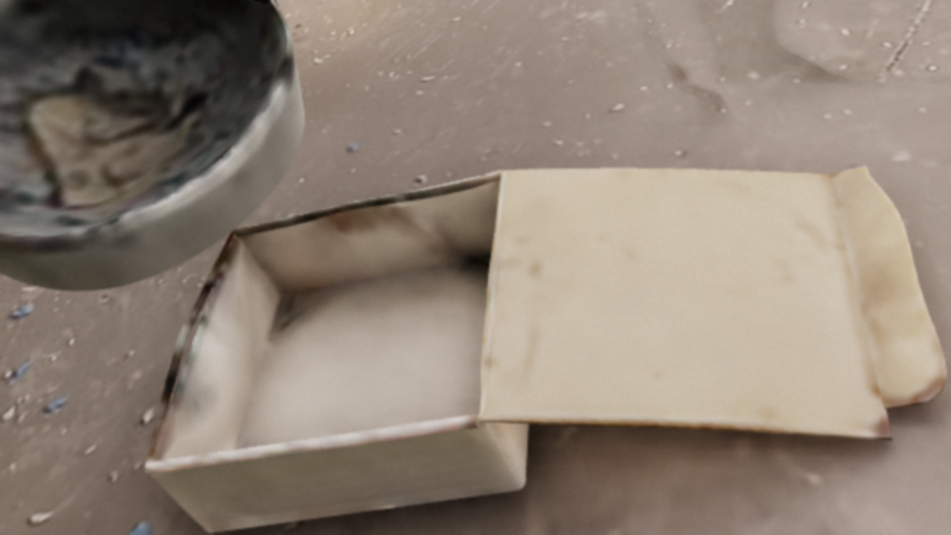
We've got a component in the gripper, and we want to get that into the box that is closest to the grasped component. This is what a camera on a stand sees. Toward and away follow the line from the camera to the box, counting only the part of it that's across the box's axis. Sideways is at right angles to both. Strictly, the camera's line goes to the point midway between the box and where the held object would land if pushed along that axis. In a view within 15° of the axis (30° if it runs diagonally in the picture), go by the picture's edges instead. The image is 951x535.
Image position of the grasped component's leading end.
(125, 147)

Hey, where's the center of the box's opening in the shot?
(339, 310)

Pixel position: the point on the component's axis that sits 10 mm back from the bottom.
(95, 99)

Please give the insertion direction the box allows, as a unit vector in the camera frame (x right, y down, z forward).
[0.29, 0.70, 0.65]

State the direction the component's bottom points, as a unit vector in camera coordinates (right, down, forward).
[0.05, 0.57, 0.82]

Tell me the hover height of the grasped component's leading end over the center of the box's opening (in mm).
39.5

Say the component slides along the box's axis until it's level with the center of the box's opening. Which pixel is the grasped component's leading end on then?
(263, 331)

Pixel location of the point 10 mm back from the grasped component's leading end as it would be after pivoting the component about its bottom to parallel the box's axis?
(83, 90)

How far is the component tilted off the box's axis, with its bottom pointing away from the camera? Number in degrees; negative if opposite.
18

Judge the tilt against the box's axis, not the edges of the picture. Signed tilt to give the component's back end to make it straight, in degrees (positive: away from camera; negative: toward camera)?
+18°

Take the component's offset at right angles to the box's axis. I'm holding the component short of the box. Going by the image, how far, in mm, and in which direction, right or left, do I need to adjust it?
11.6 mm, right

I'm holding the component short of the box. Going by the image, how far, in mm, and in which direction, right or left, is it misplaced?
11.6 mm, left

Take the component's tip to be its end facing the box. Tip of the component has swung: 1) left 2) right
1

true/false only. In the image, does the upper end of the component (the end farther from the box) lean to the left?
false
